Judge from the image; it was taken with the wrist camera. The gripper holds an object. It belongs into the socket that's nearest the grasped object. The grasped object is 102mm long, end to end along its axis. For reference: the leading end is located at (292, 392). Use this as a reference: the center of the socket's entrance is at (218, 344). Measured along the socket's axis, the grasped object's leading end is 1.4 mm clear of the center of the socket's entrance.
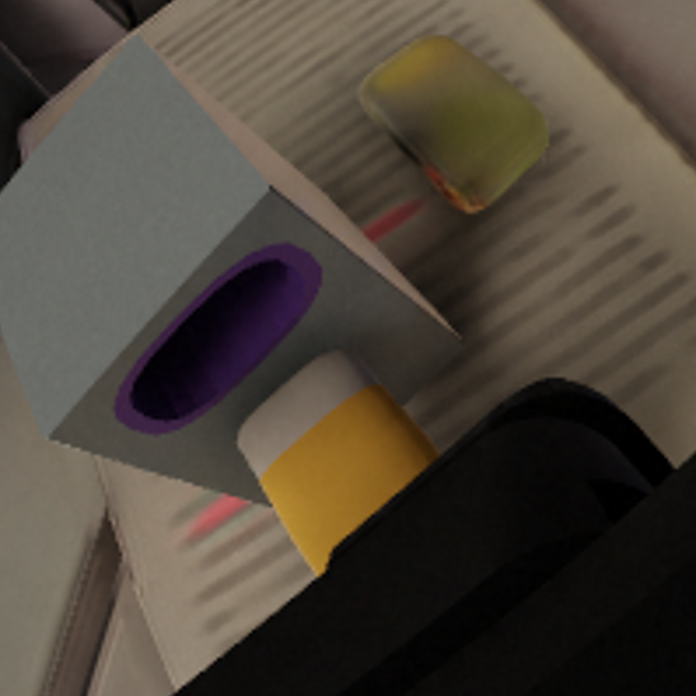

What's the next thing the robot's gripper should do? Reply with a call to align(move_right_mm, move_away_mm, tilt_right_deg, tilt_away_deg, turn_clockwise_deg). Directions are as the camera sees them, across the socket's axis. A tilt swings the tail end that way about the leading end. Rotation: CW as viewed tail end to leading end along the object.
align(-5.3, -19.6, 1, -11, 0)
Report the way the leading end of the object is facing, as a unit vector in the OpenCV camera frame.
[-0.57, -0.71, 0.40]
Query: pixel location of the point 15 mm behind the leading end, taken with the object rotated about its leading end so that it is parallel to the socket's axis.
(338, 455)
